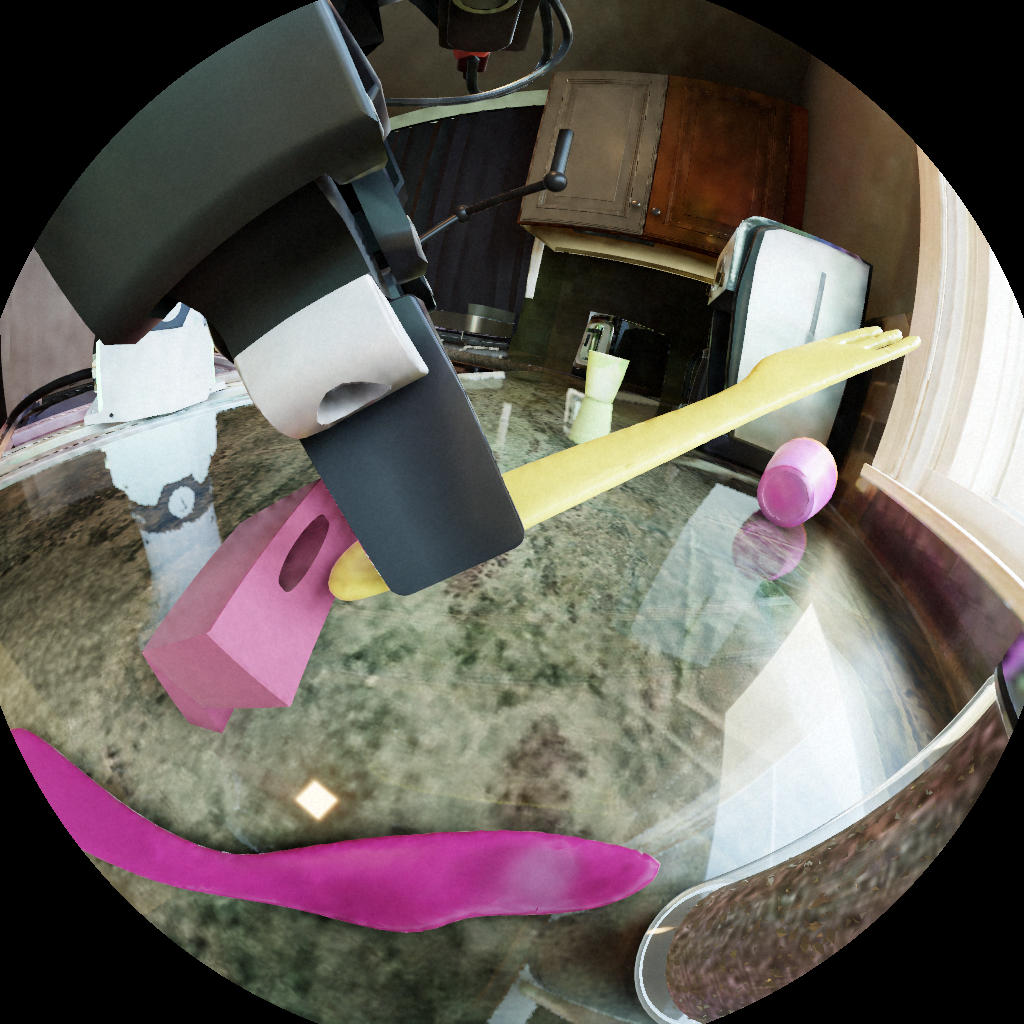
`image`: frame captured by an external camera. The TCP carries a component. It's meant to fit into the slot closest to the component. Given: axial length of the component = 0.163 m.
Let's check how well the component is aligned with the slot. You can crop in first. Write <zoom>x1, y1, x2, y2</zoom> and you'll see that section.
<zoom>230, 190, 810, 770</zoom>
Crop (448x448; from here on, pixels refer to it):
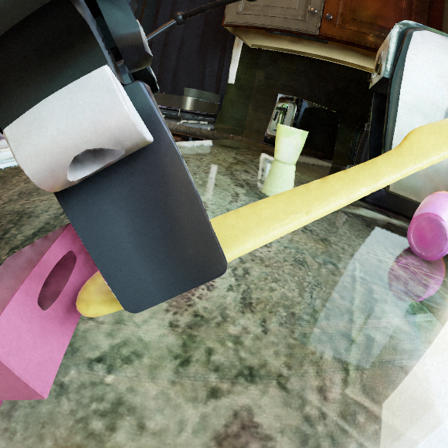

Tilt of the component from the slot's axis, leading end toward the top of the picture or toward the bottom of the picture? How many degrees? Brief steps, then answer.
Leading end at (78,299)
50 mm back along its center line: (253,221)
If it were straight, that would be at (259,235)
The difference has a component of 14.9 px toward the top of the picture
At about 4.45 px/mm, that's 14.9 / 4.45 = 3.3 mm
Its rear end leans asin(3.3 / 50) = 4° that way, so its leading end points toward the bottom of the picture
Answer: Down, 4°

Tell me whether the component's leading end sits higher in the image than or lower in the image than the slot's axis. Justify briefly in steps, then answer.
Leading end at (78,299), slot at (58,277)
Gap along the axis ≈ 2.6 mm
Pushed straight in, it lands at (72,301)
Its miss has a component of 27.0 px toward the bottom of the picture
Scale that way ≈ 3.7 px/mm
Offset = 27.0 / 3.7 = 7.3 mm
Answer: Lower

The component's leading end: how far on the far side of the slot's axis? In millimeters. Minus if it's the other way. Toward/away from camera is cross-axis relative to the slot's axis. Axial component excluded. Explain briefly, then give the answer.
Leading end at (78,299), slot at (58,277)
Gap along the axis ≈ 2.6 mm
Pushed straight in, it lands at (72,301)
Its miss has a component of 4.6 px further from the camera
Scale that way ≈ 2.34 px/mm
Offset = 4.6 / 2.34 = 2.0 mm
Answer: +2.0

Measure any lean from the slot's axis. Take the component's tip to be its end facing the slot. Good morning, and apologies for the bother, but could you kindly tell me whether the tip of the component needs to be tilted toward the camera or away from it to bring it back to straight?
Away

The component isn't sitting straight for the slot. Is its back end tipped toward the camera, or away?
Away

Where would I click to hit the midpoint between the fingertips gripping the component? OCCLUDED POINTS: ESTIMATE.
(173,257)

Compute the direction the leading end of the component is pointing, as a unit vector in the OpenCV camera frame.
[-0.91, 0.40, 0.08]

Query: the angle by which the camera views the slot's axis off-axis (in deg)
48°

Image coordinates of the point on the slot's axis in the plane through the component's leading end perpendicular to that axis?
(65,275)
